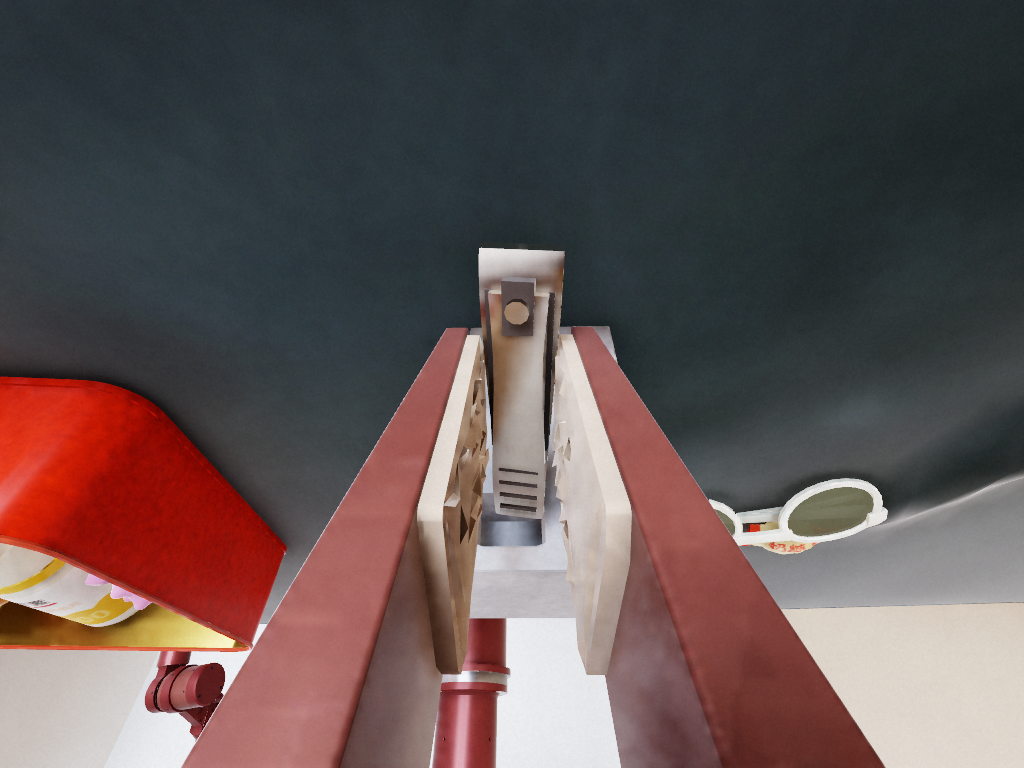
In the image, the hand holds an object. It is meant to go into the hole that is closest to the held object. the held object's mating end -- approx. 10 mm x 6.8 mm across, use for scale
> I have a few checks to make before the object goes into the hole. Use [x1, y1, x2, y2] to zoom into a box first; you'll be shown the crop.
[430, 380, 660, 610]
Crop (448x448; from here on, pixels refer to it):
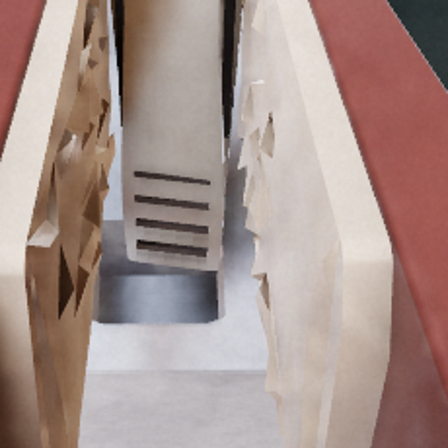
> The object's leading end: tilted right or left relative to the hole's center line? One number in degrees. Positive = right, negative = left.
-1
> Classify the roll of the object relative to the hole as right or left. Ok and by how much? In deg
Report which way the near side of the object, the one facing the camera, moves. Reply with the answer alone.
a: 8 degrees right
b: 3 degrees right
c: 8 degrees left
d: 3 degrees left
c
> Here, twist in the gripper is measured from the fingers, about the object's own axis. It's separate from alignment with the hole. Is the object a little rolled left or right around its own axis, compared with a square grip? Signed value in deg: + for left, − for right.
9
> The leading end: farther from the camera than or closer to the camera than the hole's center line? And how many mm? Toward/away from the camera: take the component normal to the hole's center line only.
0 mm
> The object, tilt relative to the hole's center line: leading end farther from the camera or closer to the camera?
Closer
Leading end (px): (176, 249)
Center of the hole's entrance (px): (155, 269)
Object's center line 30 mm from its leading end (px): (176, 28)
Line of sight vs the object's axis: 37 degrees
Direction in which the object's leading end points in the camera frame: [0.01, 0.80, 0.60]
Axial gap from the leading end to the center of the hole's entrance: 4 mm
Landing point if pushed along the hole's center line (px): (176, 266)
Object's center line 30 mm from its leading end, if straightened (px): (174, 84)
